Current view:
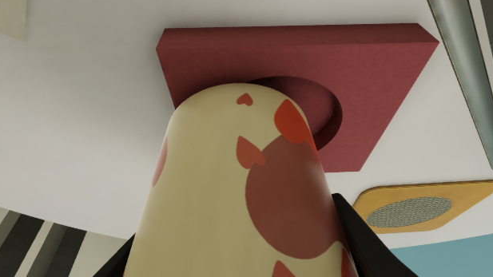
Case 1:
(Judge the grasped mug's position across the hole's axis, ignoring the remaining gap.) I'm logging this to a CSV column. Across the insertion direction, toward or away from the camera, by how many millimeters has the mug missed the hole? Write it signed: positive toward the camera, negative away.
2

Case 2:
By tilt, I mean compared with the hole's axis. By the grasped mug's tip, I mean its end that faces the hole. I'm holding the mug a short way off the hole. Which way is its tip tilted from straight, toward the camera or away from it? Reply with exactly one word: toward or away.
away

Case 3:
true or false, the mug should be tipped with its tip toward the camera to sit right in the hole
true

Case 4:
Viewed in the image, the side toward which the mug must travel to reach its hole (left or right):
Right
